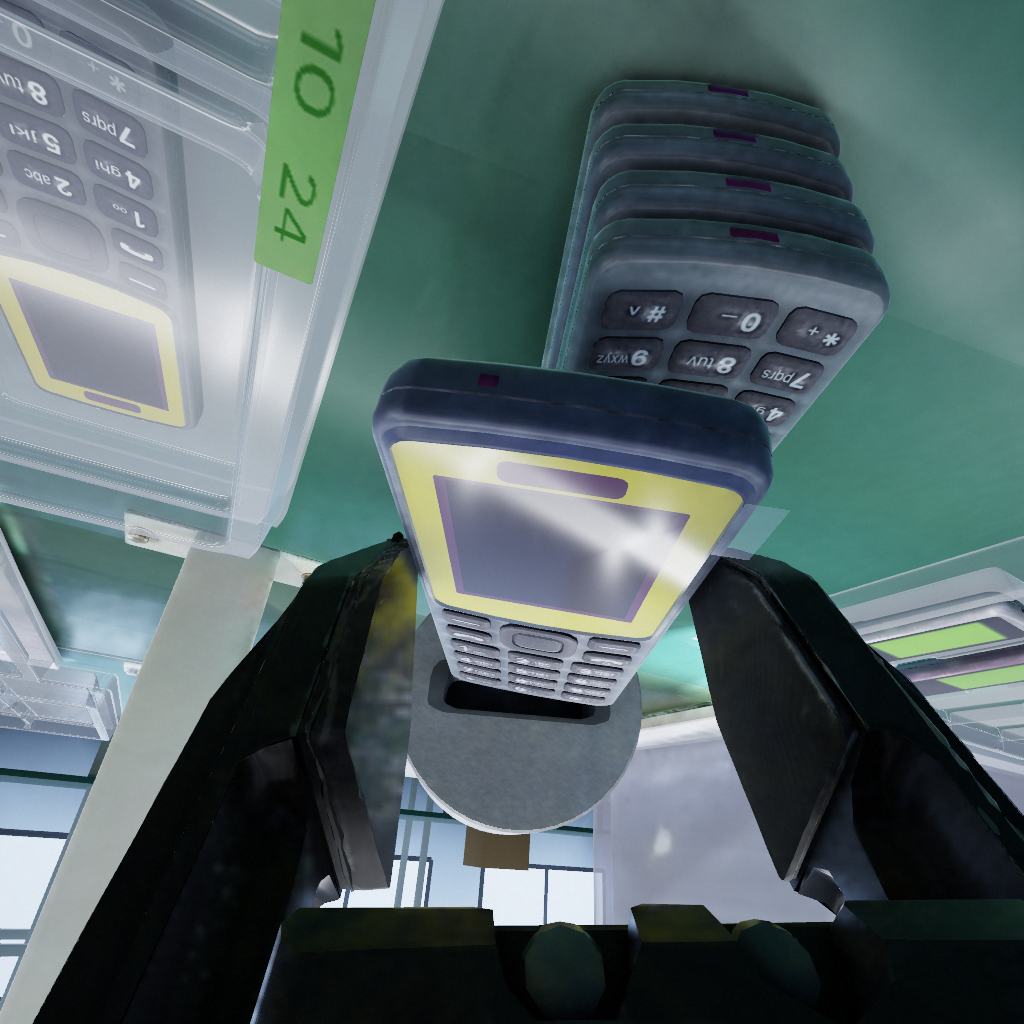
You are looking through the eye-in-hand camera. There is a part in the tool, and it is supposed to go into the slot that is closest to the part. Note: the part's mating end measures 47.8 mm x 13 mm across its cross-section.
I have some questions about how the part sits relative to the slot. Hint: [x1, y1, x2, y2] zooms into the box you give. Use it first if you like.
[340, 320, 900, 880]
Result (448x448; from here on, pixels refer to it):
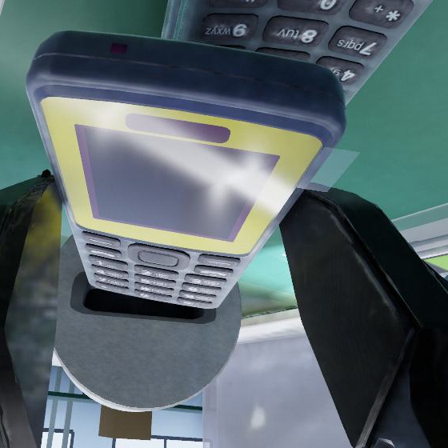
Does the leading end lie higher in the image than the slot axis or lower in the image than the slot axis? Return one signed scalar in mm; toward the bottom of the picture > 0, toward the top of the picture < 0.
0
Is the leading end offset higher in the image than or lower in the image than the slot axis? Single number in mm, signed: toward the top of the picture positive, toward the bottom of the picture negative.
0
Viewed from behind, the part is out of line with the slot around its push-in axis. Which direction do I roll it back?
Counterclockwise
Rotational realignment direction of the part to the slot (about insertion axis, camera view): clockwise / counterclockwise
counterclockwise
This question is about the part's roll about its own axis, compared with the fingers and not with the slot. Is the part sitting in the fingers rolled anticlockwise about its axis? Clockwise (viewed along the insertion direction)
no
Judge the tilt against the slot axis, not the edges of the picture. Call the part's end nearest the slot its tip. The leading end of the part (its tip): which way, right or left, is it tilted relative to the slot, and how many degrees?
Right, 5°
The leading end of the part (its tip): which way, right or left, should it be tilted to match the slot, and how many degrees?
Left, 5°
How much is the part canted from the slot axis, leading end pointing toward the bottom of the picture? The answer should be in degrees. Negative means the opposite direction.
0
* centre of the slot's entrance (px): (144, 296)
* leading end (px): (154, 286)
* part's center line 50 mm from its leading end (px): (160, 241)
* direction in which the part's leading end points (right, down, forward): [-0.01, 0.51, 0.86]
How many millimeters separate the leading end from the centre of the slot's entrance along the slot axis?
Can't tell exactly when looking along the axis: about 7 to 28 mm. A look from the side would help.
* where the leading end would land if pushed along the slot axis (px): (149, 297)
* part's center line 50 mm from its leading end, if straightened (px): (175, 242)
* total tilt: 5°
